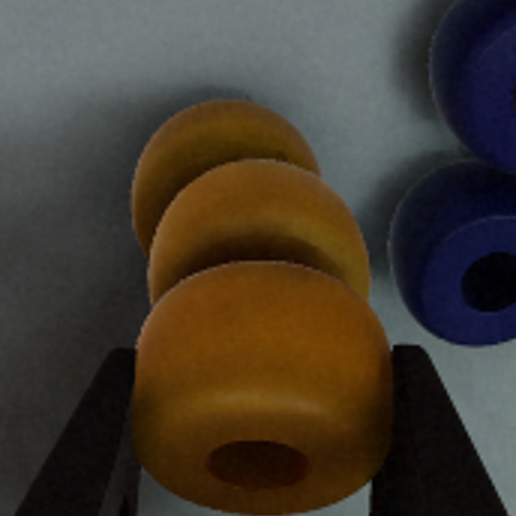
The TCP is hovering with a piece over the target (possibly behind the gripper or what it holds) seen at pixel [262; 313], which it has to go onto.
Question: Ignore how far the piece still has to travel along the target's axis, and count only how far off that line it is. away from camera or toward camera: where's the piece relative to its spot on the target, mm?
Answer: toward camera, 2.2 mm
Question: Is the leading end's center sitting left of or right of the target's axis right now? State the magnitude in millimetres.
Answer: Right, 0.2 mm
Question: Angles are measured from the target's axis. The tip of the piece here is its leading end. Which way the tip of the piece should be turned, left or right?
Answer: It should be turned to the left.
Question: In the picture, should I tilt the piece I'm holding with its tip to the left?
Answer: Yes
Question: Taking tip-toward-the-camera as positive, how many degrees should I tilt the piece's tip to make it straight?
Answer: -16 degrees
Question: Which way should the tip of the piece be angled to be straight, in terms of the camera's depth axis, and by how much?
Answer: Away from the camera, 16°
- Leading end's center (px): (265, 328)
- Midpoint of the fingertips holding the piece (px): (263, 375)
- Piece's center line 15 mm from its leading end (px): (259, 439)
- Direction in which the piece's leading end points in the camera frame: [0.06, -0.59, 0.80]
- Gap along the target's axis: 6.3 mm
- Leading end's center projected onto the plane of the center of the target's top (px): (262, 298)
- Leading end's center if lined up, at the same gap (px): (264, 343)
